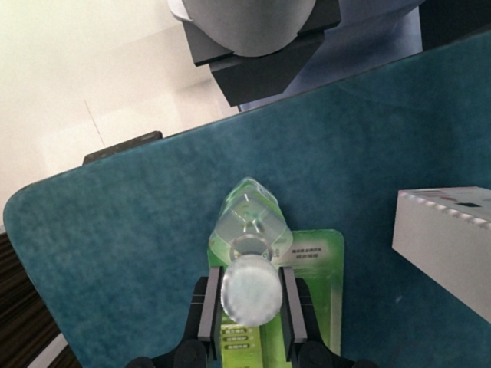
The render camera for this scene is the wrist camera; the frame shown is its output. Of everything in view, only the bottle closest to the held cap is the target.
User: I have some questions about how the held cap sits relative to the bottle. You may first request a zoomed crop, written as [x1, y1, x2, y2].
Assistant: [180, 200, 310, 330]
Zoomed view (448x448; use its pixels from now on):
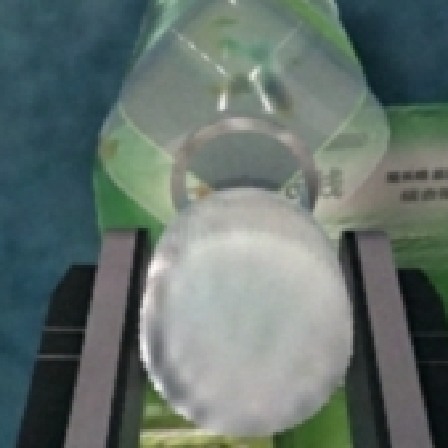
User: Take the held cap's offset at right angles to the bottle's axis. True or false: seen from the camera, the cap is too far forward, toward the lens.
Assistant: True
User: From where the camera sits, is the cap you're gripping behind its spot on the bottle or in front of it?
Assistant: In front
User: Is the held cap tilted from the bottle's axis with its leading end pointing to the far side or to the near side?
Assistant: Far side
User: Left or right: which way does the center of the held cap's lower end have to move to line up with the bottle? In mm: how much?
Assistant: Right, 0.4 mm
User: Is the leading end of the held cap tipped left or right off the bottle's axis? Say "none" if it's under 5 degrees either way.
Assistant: none
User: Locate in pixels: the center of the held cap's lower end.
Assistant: (244, 279)
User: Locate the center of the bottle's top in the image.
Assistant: (244, 187)
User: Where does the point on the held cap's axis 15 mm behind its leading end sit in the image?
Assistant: (246, 328)
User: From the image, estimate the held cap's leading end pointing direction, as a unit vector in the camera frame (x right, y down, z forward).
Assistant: [0.01, -0.05, 1.00]
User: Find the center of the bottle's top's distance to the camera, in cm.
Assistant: 17.6 cm
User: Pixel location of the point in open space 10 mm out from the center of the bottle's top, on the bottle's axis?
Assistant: (245, 212)
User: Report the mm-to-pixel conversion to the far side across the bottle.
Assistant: 4.3
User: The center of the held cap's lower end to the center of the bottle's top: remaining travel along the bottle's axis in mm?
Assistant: 36.5 mm
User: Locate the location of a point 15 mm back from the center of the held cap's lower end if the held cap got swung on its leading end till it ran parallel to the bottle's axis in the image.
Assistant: (246, 342)
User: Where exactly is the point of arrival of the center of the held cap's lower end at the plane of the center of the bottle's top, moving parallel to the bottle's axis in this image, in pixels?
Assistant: (242, 173)
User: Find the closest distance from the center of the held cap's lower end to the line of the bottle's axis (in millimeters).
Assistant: 3.2 mm
